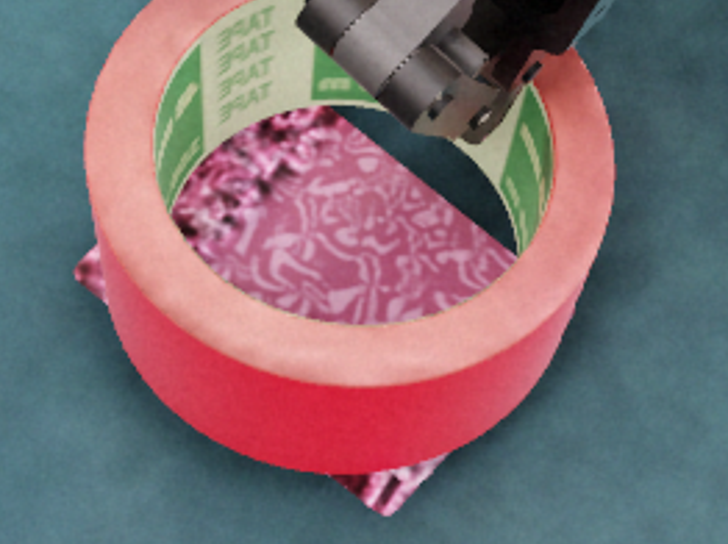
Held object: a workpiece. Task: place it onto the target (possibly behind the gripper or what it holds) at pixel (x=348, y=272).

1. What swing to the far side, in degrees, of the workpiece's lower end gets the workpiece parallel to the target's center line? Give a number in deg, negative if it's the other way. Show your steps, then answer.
If it were straight, the workpiece would be seen about 26° from end-on
It's seen about 26° from end-on
Its top leans 26 - 26 = 0°
Final answer: 0
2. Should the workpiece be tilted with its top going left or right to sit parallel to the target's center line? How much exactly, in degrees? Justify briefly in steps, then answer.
Lower end at (345, 255)
30 mm back along its center line: (353, 190)
If it were straight, that would be at (355, 190)
The difference has a component of 2.2 px left
At about 5.05 px/mm, that's 2.2 / 5.05 = 0.4 mm
Its top leans asin(0.4 / 30) = 1° that way, so its lower end points right
Final answer: Right, 1°
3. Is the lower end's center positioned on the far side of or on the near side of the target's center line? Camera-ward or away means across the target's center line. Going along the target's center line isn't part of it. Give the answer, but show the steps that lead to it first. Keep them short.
Lower end at (345, 255), target at (348, 272)
Gap along the axis ≈ 3.2 mm
Pushed straight on, it lands at (344, 261)
Its miss has a component of 10.2 px to the far side
Scale that way ≈ 4.12 px/mm
Offset = 10.2 / 4.12 = 2.5 mm
Final answer: Far side
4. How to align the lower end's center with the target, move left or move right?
Right
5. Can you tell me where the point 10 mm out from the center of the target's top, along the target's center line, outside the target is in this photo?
(352, 252)
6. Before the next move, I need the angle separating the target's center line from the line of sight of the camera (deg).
26°
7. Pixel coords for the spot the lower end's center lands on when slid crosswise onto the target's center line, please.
(350, 266)
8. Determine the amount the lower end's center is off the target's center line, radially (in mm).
2.8 mm
